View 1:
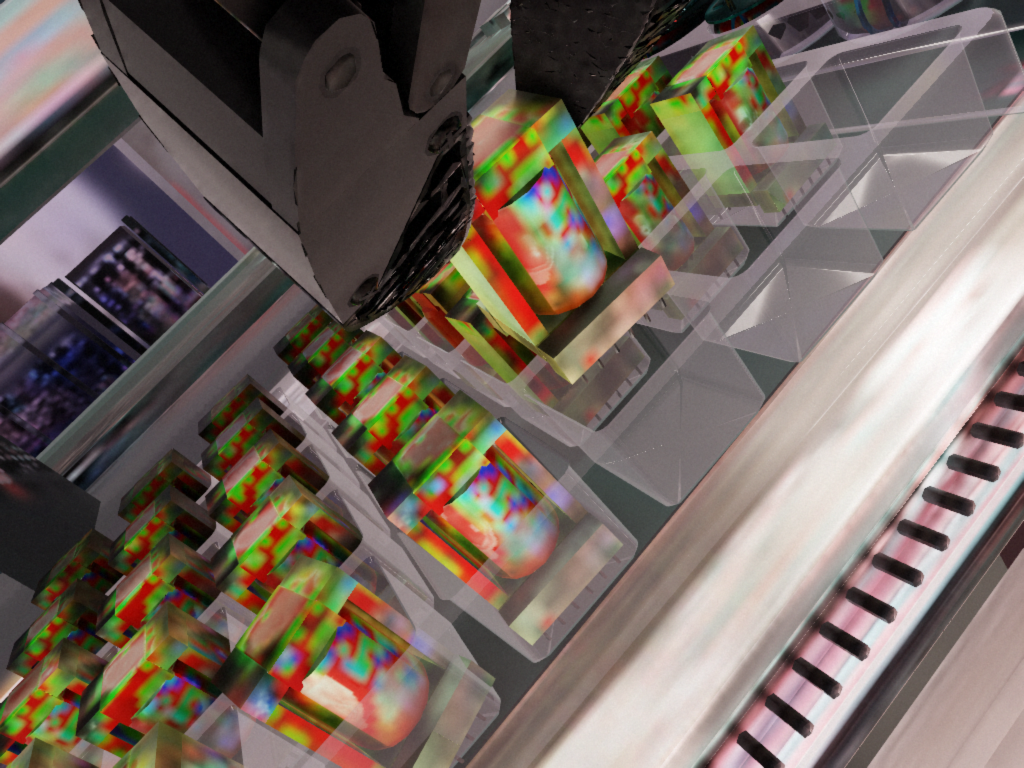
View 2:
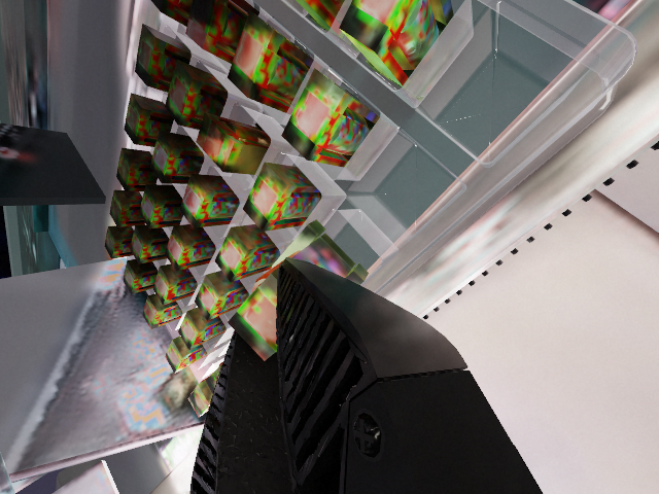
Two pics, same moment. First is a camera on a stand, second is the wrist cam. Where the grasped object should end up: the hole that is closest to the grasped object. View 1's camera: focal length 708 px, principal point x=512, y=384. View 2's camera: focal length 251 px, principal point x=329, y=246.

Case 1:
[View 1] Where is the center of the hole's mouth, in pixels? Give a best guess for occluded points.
x=609, y=352
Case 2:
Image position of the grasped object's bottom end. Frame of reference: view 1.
x=587, y=321
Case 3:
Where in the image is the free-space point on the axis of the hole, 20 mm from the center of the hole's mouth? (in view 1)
x=563, y=294
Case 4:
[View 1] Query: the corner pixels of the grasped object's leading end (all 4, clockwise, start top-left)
x=516, y=334, x=587, y=266, x=667, y=305, x=586, y=384
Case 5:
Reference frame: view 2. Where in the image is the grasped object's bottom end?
x=325, y=262
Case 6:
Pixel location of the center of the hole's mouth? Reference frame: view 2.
x=335, y=258
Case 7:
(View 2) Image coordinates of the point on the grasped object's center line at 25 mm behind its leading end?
x=303, y=284
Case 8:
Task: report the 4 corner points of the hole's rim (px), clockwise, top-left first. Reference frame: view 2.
x=333, y=206, x=385, y=262, x=337, y=307, x=295, y=254
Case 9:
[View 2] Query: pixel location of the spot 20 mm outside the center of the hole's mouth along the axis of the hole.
x=314, y=266
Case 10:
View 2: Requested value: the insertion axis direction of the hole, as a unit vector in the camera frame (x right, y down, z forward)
[0.54, -0.17, 0.83]
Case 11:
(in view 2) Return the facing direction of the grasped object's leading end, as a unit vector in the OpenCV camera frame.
[0.36, -0.33, 0.87]
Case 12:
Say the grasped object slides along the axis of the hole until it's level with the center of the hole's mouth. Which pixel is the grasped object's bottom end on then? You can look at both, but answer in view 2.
x=336, y=257
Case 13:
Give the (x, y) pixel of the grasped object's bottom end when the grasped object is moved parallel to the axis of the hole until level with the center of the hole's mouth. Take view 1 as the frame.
x=611, y=350
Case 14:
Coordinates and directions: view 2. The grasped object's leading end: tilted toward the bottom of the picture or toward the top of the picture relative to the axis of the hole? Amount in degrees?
12° up
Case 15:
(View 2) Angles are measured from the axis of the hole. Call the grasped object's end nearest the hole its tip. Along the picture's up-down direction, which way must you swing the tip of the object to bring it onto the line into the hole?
Downward
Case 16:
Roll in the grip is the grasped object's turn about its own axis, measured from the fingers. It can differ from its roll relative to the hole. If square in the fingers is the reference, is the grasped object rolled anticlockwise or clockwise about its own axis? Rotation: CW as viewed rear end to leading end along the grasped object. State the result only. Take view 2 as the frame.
Clockwise
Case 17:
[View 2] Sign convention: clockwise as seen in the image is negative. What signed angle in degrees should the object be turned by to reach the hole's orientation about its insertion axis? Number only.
4
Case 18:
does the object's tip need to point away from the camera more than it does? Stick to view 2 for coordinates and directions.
no
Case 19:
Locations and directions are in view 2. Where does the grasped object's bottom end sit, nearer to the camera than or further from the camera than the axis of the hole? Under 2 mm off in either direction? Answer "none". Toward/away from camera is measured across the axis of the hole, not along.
none
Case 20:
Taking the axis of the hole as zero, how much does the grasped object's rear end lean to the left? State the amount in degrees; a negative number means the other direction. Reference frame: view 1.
-5
